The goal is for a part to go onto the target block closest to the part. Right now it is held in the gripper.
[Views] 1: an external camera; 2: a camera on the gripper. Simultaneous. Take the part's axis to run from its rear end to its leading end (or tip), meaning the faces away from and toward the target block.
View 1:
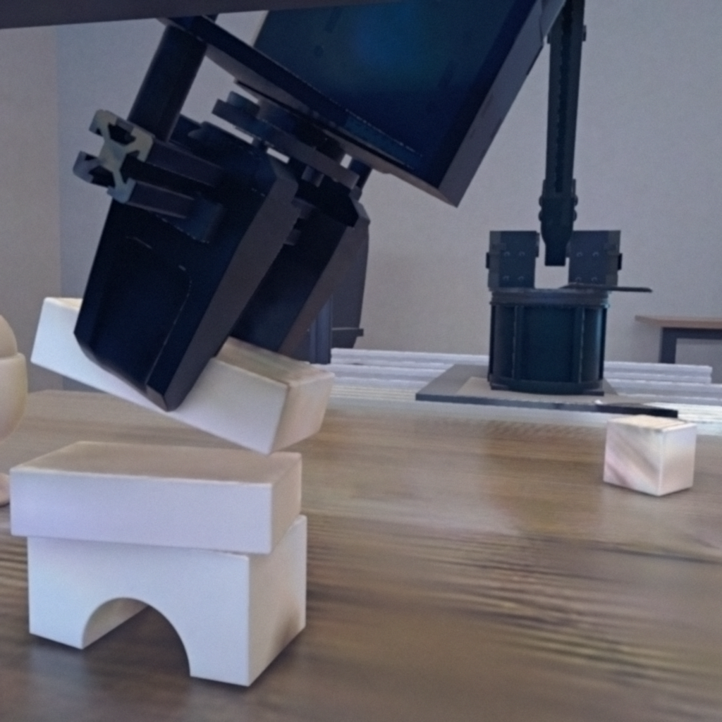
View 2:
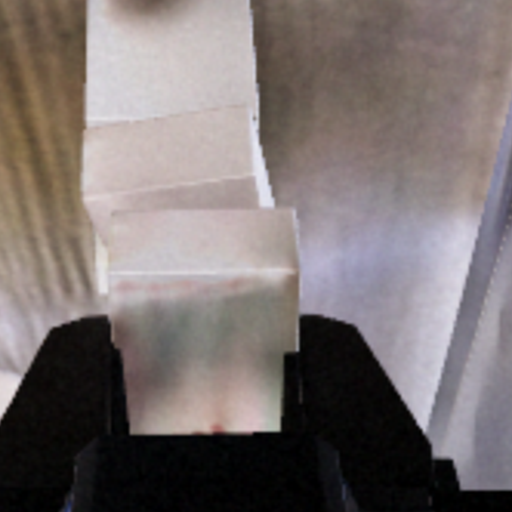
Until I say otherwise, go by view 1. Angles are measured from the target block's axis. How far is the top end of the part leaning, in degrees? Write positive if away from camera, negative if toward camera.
-7°
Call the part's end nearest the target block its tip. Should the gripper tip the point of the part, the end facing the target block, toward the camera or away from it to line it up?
Toward the camera
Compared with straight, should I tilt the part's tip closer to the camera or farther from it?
Closer to the camera.
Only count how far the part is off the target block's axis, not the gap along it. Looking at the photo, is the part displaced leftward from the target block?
No
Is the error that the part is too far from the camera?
No
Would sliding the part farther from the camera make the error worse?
No
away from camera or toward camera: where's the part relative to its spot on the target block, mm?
toward camera, 2.9 mm
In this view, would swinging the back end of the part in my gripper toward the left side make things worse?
No
